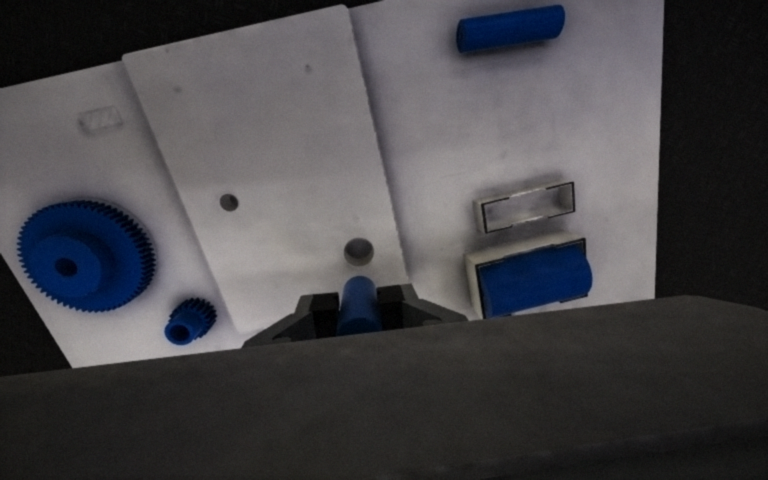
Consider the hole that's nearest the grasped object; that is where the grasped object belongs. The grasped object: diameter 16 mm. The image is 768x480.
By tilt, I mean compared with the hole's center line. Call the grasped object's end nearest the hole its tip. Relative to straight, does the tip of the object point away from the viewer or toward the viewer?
away

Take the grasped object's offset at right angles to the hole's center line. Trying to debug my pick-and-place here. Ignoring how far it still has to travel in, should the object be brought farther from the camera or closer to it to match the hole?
Closer

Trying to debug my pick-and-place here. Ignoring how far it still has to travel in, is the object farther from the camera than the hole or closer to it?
Farther
